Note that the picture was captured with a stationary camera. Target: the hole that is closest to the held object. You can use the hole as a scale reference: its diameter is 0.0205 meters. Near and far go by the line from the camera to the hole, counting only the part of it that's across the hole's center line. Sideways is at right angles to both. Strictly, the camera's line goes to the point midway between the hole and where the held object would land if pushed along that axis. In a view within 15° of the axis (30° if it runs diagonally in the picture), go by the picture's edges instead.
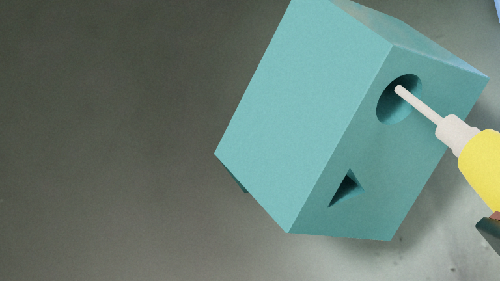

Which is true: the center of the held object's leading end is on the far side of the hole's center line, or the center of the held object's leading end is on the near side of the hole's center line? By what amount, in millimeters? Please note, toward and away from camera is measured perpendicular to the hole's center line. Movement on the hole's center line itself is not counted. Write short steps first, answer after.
Leading end at [397, 88], hole at [399, 99]
Gap along the axis ≈ 2.1 mm
Pushed straight in, it lands at [393, 85]
Its miss has a component of 13.0 px to the near side
Scale that way ≈ 1.75 px/mm
Offset = 13.0 / 1.75 = 7.4 mm
=> near side, 7.4 mm
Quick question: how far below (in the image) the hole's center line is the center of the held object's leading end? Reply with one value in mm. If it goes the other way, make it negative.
-2.7
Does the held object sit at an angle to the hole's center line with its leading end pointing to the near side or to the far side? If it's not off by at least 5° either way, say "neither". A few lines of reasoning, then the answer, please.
Leading end at [397, 88]
30 mm back along its center line: [459, 136]
If it were straight, that would be at [458, 133]
The difference has a component of 2.2 px to the far side
At about 1.7 px/mm, that's 2.2 / 1.7 = 1.3 mm
Its back end leans asin(1.3 / 30) = 2° that way, so its leading end points to the near side
=> neither
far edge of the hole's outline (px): [413, 109]
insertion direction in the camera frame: [-0.51, -0.52, 0.68]
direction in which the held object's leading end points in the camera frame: [-0.53, -0.55, 0.64]
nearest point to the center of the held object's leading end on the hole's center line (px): [403, 102]
